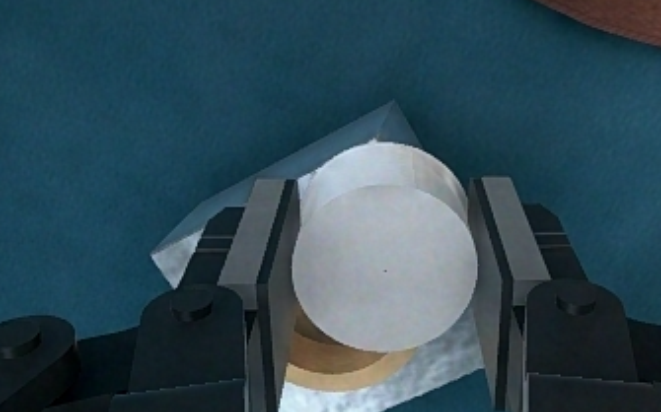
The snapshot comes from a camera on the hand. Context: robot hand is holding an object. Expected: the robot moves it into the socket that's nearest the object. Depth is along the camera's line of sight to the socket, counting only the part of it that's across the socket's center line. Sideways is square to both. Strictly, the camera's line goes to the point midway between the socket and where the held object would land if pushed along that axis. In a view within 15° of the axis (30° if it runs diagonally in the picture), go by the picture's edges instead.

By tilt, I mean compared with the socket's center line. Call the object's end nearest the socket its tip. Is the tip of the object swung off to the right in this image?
No.

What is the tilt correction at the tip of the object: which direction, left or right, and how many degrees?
Right, 7°

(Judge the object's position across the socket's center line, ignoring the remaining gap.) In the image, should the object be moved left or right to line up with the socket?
Left

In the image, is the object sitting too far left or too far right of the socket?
Right

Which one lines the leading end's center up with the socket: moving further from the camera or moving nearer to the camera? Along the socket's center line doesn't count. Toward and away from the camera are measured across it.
further

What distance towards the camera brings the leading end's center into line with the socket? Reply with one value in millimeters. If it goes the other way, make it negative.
-20

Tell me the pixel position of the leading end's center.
(385, 227)

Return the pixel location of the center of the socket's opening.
(324, 299)

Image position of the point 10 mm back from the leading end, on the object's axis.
(385, 249)

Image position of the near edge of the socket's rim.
(351, 225)

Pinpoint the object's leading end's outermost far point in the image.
(356, 302)

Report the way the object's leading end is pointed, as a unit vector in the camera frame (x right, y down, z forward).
[-0.04, -0.31, 0.95]

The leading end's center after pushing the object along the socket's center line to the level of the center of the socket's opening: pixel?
(387, 221)

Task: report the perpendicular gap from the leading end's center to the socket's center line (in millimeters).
21
